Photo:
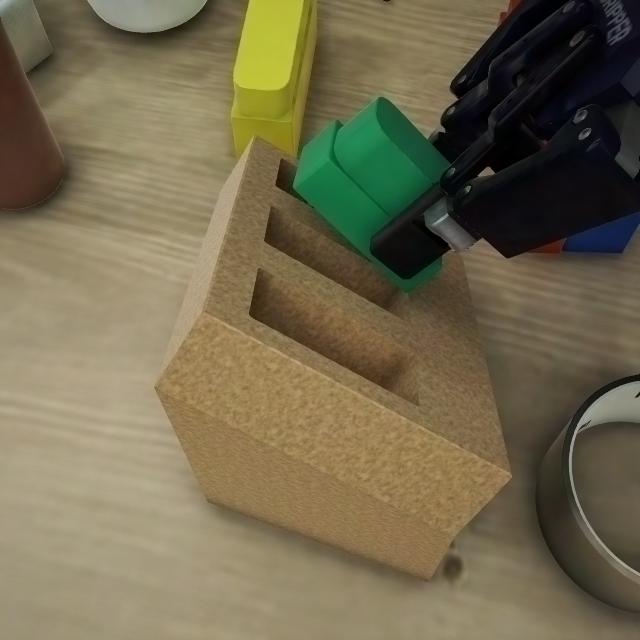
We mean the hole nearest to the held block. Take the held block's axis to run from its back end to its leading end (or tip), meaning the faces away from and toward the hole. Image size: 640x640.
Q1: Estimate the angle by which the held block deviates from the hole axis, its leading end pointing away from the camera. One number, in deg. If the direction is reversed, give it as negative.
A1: +5
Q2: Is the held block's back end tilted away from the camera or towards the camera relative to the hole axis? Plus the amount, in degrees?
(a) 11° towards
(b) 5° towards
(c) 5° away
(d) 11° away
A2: b
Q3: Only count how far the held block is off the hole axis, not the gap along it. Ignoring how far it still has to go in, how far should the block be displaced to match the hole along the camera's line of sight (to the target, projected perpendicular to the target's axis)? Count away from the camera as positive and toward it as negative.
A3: -15.2 mm
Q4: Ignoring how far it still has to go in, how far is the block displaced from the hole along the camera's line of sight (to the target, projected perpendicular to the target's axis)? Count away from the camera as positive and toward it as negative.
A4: +15.2 mm
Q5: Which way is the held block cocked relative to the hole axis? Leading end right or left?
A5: Left
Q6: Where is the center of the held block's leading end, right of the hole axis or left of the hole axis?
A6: Left
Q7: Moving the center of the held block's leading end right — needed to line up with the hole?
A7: Yes
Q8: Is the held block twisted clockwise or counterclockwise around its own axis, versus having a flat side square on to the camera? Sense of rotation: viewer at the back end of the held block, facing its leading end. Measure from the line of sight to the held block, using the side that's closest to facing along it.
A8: Counterclockwise
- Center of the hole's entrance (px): [340, 263]
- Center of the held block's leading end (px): [354, 220]
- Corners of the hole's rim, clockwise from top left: [271, 205], [407, 283], [411, 324], [263, 241]
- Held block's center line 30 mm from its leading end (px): [413, 176]
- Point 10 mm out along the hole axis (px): [354, 243]
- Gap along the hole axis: 12.0 mm
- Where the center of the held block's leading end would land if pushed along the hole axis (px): [338, 243]
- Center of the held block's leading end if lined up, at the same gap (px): [357, 239]
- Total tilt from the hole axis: 17°
